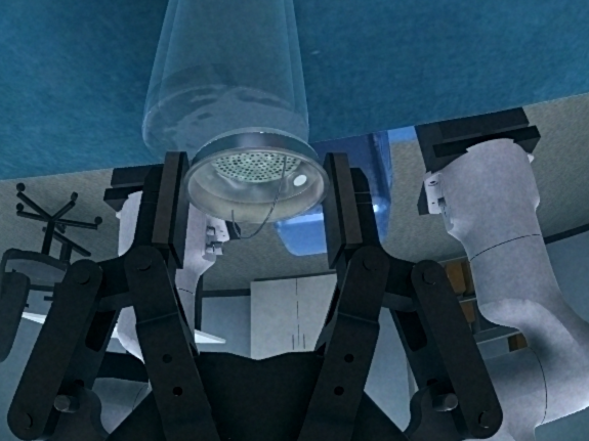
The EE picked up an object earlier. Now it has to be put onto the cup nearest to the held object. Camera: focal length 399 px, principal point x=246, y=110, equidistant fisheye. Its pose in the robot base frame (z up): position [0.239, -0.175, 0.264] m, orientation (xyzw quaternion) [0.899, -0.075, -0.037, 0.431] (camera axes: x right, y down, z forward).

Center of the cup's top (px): x=224, y=141
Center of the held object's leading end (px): x=255, y=157
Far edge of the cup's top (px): x=226, y=181
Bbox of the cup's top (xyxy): [141, 84, 308, 181]
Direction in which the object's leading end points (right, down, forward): [0.00, -0.75, 0.67]
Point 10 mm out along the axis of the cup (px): x=223, y=163
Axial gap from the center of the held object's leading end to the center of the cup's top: 0.010 m
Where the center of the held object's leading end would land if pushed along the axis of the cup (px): x=255, y=136
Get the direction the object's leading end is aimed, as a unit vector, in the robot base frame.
[-0.01, -0.05, -1.00]
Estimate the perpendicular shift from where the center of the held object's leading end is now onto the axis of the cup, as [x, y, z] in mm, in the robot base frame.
[-12.4, -1.6, 0.0]
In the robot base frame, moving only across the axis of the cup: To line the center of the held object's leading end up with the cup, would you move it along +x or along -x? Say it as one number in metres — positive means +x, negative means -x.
-0.012
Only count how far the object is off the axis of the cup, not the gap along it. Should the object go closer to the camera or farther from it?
Farther
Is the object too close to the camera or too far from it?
Too close
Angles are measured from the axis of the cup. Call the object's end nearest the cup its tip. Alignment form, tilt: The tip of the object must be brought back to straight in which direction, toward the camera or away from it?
The tip must be brought back 3.0° toward the camera.
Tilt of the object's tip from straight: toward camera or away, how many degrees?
Away, 3.0°
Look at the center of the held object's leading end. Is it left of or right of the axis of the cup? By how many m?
0.012 m right
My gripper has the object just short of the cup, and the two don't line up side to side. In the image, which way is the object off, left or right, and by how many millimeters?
Right, 12 mm
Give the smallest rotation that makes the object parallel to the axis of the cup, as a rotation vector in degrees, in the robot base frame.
[3, 0, 0]
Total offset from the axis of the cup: 0.013 m
